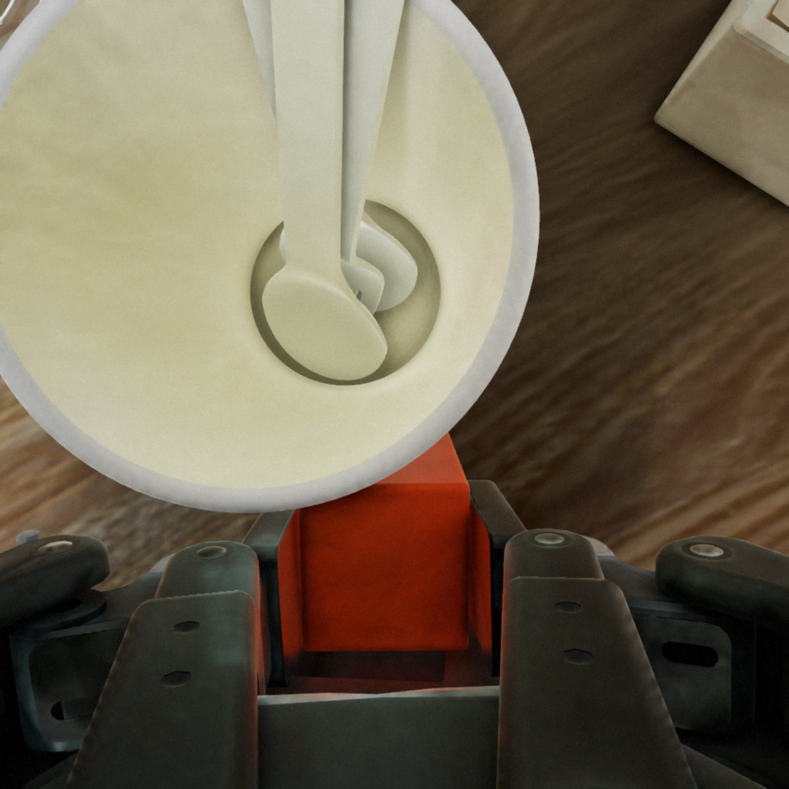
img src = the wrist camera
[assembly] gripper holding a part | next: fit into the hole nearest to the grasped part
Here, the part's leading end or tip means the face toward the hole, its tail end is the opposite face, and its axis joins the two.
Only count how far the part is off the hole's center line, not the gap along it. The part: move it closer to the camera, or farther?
Closer

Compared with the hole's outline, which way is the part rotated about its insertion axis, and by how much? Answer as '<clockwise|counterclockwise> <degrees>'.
counterclockwise 5

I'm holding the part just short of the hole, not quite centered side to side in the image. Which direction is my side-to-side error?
Rightward.

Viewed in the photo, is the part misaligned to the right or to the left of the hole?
Right

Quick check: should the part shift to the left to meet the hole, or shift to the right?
It should shift to the left.

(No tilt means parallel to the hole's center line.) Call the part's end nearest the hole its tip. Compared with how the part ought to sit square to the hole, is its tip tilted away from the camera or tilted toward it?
Away from the camera
